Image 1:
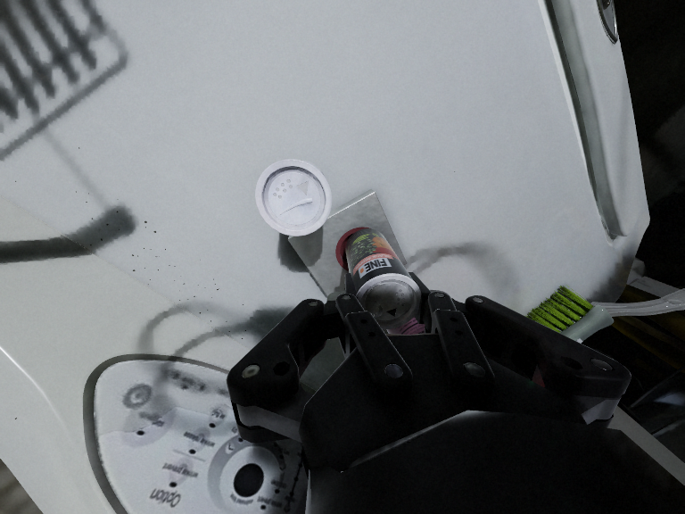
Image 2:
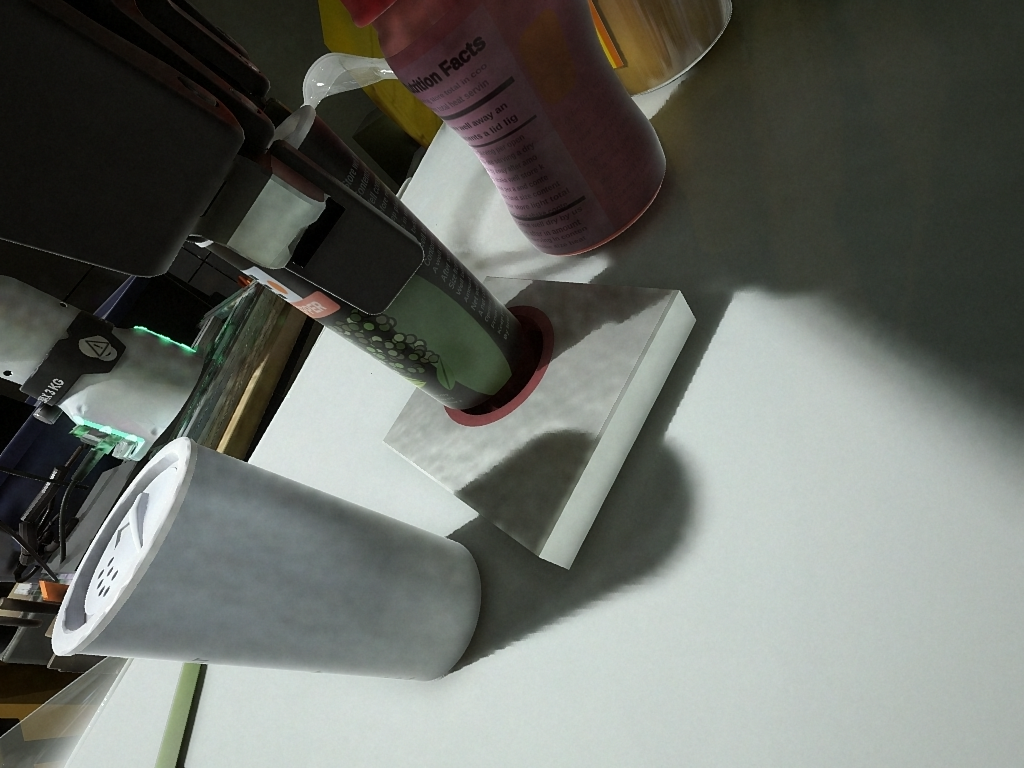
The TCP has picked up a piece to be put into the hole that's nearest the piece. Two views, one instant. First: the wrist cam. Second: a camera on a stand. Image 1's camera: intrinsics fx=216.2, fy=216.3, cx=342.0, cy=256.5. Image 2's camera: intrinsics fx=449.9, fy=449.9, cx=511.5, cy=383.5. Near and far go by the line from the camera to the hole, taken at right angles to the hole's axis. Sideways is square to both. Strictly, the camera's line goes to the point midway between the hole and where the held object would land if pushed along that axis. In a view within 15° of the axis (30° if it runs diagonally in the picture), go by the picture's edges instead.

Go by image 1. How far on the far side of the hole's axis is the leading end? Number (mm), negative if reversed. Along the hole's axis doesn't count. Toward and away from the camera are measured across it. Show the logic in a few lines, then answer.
Image 1: leading end at x=366, y=248, hole at x=360, y=251
Image 2: leading end at x=477, y=359, hole at x=494, y=362
Let g be the gap along the axis, d the offset away from image 1's camera, and s the offset to the right in image 1
s ≈ 6.1 mm
In image 1 it looks -0.7 mm out along the axis: 0.43 g + 0.9 d - 0.03 s = -0.7
In image 2 it looks 5.5 mm out along the axis: 0.79 g + 0.11 d + 0.6 s = 5.5
Solving: g = 2.6 mm, d = -1.8 mm
Answer: -1.8
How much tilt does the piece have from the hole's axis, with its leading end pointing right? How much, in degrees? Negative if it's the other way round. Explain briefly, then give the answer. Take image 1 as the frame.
Leading end at x=366, y=248
50 mm back along its center line: x=376, y=274
If it were straight, that would be at x=378, y=273
The difference has a component of 2.1 px left
At about 1.3 px/mm, that's 2.1 / 1.3 = 1.6 mm
Its tail end leans asin(1.6 / 50) = 2° that way, so its leading end points right
Answer: +2
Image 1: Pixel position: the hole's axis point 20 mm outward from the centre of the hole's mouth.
x=364, y=260
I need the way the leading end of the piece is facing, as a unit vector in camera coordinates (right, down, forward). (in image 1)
[-0.06, -0.43, 0.90]
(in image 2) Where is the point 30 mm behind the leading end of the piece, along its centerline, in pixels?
x=420, y=312
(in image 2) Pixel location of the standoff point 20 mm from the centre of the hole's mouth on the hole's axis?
x=457, y=332
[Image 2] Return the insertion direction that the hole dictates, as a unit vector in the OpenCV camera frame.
[0.58, 0.48, 0.65]
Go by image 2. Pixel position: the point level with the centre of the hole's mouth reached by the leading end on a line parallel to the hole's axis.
x=481, y=362
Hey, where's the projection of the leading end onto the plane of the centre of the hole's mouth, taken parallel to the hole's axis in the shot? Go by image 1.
x=365, y=247
